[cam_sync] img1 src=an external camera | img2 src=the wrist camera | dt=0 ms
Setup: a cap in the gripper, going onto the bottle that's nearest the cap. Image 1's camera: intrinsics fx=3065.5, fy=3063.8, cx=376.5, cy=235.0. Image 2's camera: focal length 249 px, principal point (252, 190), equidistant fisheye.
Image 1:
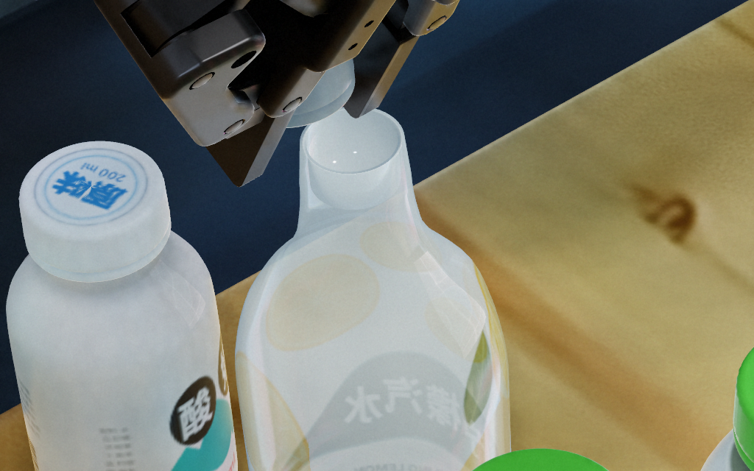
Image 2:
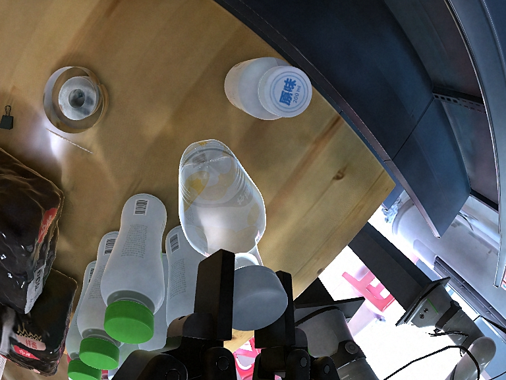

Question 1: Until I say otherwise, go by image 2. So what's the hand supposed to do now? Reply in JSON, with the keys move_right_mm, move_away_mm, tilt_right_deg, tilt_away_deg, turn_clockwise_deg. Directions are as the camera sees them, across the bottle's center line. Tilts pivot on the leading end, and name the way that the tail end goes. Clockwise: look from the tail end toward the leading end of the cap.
{"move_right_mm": 0.2, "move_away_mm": 13.1, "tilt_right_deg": -2, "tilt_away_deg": 2, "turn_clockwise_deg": 0}

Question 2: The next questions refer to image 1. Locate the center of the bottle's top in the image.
(352, 140)

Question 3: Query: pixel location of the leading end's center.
(290, 87)

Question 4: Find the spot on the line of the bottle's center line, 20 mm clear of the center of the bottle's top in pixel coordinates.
(346, 75)

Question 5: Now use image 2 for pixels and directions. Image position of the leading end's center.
(247, 288)

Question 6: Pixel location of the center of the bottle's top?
(245, 280)

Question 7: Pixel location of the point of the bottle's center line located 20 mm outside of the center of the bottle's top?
(255, 308)

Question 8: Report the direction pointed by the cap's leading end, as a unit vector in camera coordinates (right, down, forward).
[-0.29, -0.39, 0.87]

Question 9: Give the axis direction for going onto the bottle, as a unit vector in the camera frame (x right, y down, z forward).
[-0.27, -0.43, 0.86]

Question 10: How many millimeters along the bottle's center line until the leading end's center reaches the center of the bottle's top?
16.9 mm

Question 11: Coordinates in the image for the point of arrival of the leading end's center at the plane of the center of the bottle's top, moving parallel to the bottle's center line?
(239, 265)

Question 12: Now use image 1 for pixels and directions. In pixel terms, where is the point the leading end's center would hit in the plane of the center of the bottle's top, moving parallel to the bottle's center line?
(295, 142)

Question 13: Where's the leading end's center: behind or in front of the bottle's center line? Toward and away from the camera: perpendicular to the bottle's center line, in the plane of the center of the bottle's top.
behind
